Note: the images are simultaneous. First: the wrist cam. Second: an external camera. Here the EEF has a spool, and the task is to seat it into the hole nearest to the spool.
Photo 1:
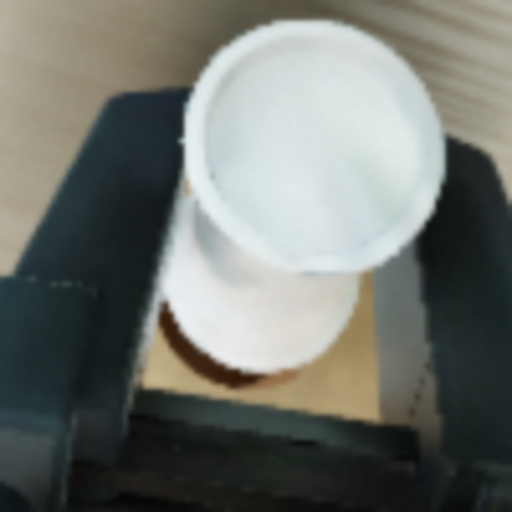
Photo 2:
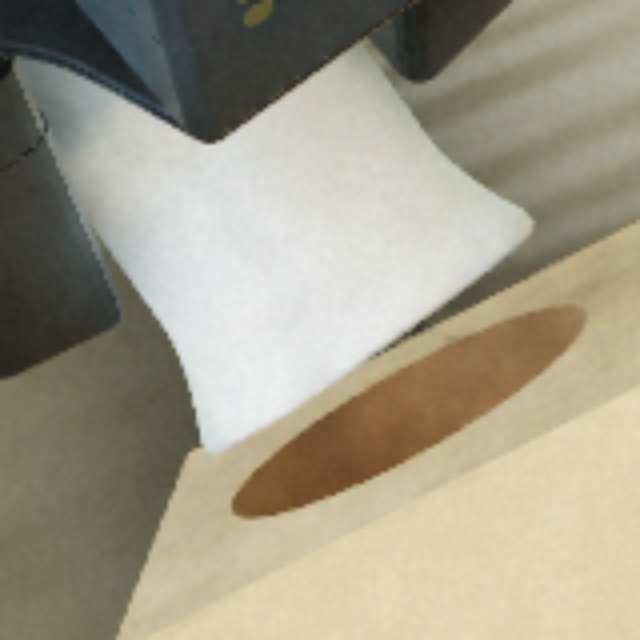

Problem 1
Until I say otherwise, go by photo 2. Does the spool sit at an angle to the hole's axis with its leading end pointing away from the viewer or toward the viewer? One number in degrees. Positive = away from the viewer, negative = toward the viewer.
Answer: -8

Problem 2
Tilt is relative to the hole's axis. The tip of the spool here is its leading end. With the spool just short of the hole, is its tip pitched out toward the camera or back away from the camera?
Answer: Out toward the camera

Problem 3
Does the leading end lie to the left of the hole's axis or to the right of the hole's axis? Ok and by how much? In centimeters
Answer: 0.03 cm right

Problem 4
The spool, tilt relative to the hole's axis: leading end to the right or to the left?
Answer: Right

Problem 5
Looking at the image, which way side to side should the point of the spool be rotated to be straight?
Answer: Left

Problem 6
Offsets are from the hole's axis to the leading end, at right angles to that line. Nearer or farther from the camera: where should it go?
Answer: nearer

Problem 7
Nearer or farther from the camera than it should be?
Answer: farther
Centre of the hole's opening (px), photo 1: [249, 280]
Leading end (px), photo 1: [261, 265]
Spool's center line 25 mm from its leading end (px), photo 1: [283, 213]
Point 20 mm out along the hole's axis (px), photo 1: [272, 268]
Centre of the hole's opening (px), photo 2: [408, 410]
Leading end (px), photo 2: [374, 342]
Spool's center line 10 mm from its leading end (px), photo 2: [295, 231]
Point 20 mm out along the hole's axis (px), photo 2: [276, 177]
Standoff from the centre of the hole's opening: 0.54 cm
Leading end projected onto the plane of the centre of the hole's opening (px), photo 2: [409, 404]
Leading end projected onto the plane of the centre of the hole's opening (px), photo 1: [255, 268]

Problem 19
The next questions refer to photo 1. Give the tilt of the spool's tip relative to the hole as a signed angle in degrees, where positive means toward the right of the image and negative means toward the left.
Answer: +3°

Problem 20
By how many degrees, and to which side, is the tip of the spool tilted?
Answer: 3° to the right
